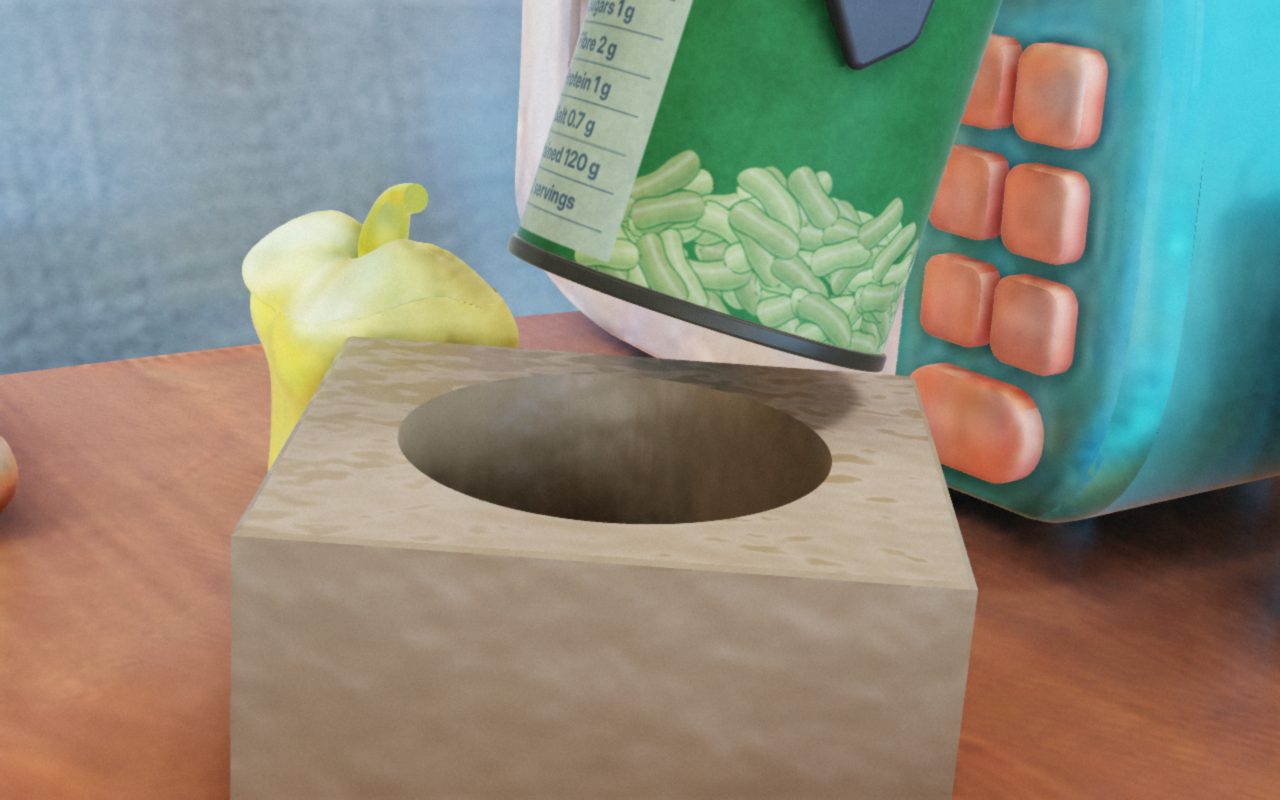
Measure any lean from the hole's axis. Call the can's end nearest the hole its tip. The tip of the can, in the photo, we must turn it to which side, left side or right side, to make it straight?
right

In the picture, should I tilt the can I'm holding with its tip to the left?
No

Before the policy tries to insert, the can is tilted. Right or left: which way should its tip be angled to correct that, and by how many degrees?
Right, 14.0 degrees

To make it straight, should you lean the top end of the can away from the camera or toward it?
toward

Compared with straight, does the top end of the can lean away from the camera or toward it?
away

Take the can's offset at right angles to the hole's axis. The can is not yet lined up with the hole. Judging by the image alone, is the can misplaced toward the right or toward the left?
Toward the right

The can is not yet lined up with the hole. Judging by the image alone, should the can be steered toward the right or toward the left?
Toward the left

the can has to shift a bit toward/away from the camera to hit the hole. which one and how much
toward, 31.8 mm

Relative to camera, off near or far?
Far

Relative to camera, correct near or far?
Near
